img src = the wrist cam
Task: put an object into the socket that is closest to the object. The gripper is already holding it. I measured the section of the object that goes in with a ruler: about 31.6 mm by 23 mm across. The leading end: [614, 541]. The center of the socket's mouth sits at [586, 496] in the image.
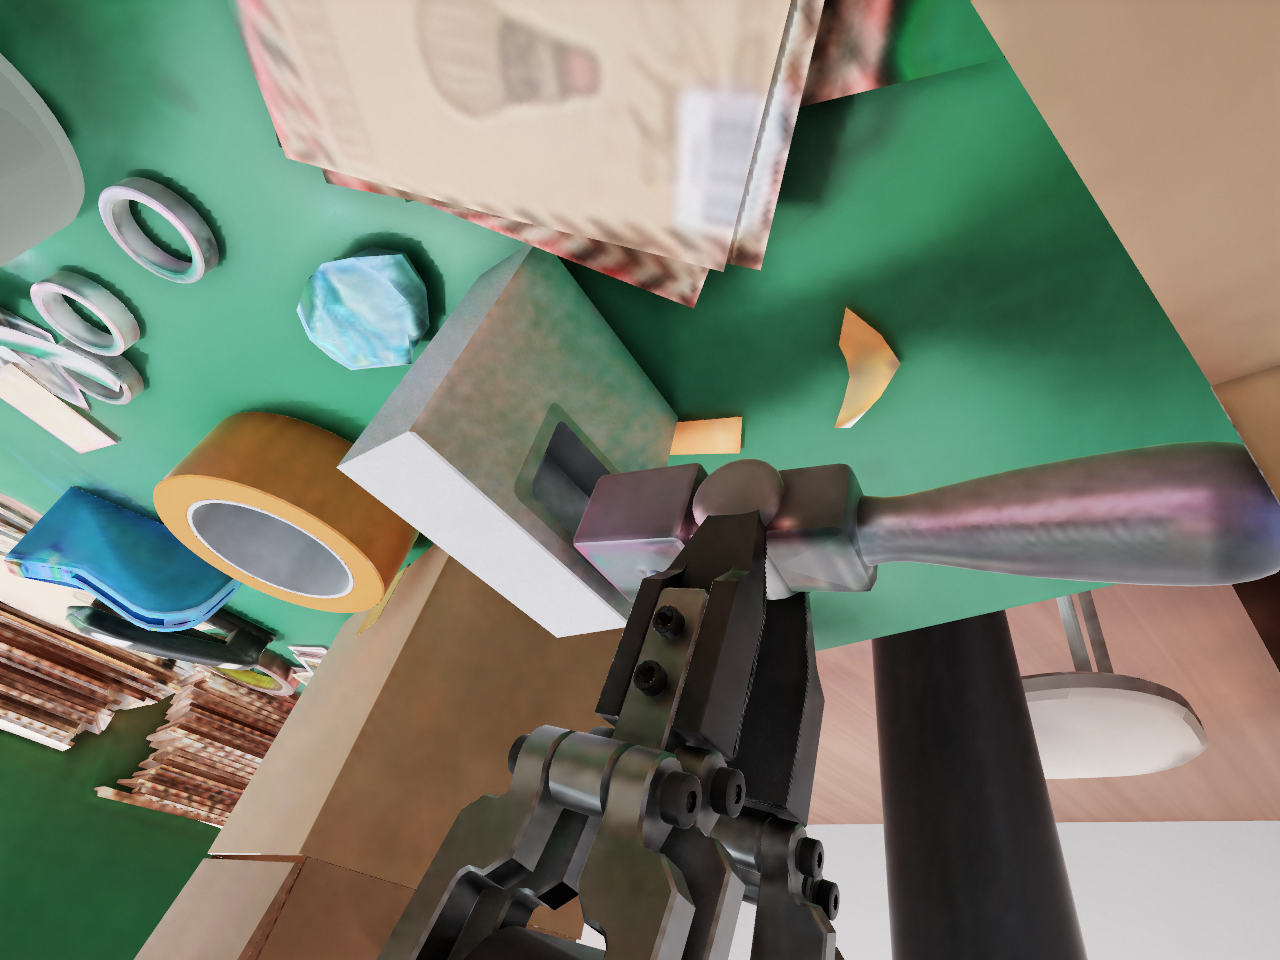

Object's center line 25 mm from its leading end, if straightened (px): [691, 521]
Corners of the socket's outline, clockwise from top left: [560, 417], [633, 498], [613, 573], [527, 493]
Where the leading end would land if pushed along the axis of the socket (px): [598, 545]
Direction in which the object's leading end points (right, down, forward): [-0.83, 0.10, 0.55]
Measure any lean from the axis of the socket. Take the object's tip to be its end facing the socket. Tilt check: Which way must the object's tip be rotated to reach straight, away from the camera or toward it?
The tip must be rotated 1.7° toward the camera.
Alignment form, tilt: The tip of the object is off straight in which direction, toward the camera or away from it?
The tip is off straight by 1.7° away from the camera.
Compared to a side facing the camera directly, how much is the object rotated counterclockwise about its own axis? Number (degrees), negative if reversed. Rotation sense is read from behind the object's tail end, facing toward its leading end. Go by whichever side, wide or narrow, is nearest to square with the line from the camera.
-35.7
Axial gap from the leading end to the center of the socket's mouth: 5.6 mm
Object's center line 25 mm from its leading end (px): [693, 536]
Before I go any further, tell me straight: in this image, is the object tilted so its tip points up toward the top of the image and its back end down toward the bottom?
Yes
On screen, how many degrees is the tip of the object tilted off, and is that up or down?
8.8°, up
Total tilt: 8.9°
